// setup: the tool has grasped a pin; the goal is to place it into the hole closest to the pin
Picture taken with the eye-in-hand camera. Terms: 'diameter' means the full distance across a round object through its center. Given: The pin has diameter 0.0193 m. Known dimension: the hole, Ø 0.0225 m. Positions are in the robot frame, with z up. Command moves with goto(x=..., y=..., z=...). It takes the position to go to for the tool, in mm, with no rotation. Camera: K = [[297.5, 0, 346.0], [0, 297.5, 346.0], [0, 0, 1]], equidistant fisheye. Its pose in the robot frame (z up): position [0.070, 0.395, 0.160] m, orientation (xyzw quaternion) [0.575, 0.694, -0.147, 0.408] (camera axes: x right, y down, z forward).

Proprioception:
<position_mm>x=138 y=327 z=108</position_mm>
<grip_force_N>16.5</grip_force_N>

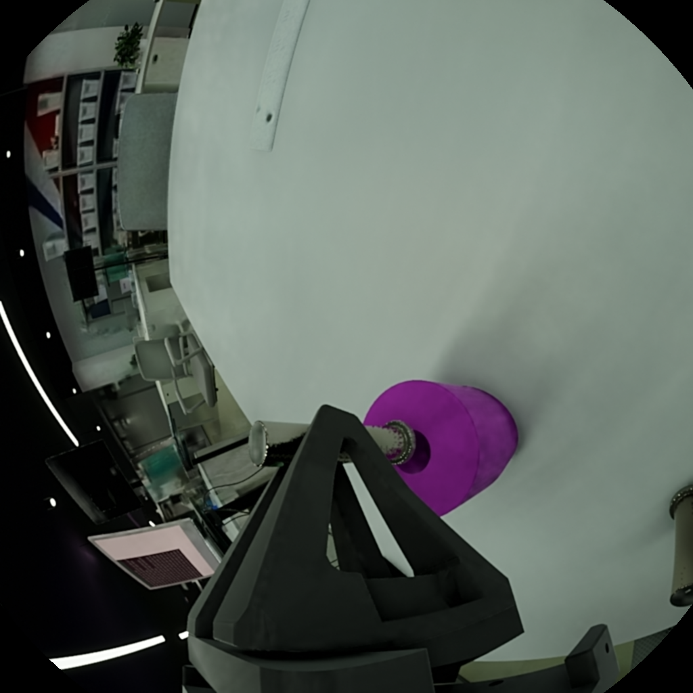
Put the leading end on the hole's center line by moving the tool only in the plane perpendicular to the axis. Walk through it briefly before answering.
Now at x=138 y=327 z=108
Move by x=7 y=-2 z=3
x: 138 + 7 = 145
y: 327 - 2 = 325
z: 108 + 3 = 111
=> goto(x=145, y=325, z=111)

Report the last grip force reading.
16.5 N

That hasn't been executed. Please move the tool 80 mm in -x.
goto(x=58, y=327, z=108)
